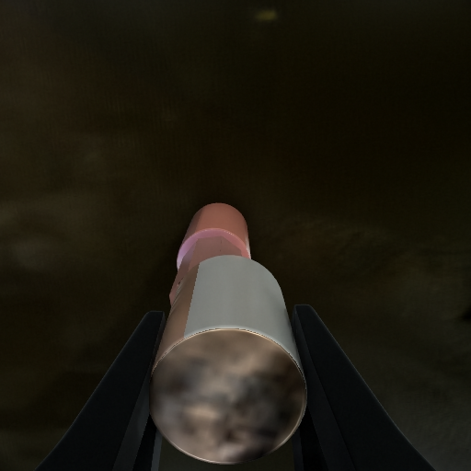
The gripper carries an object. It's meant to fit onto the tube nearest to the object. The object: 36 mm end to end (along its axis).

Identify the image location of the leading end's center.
[228, 305]
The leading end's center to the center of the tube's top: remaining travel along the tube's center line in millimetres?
9.2 mm
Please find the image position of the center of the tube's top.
[208, 304]
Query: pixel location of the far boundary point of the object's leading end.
[224, 353]
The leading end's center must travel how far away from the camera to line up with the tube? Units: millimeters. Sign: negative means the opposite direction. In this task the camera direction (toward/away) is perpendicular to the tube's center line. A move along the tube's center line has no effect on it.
+4.4
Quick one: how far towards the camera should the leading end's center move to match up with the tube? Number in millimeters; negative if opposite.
-4.4
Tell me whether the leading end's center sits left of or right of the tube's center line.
Right
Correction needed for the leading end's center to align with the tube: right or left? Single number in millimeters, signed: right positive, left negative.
-5.1
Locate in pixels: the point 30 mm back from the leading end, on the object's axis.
[227, 379]
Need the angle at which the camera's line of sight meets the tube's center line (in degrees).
24.4 degrees
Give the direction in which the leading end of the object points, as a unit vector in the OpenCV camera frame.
[-0.01, -0.27, 0.96]
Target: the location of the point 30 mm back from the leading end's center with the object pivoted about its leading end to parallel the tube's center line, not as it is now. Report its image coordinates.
[227, 377]
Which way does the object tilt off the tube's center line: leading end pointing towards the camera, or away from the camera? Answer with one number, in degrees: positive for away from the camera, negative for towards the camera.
-0.7
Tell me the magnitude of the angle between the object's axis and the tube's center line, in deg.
0.7 degrees
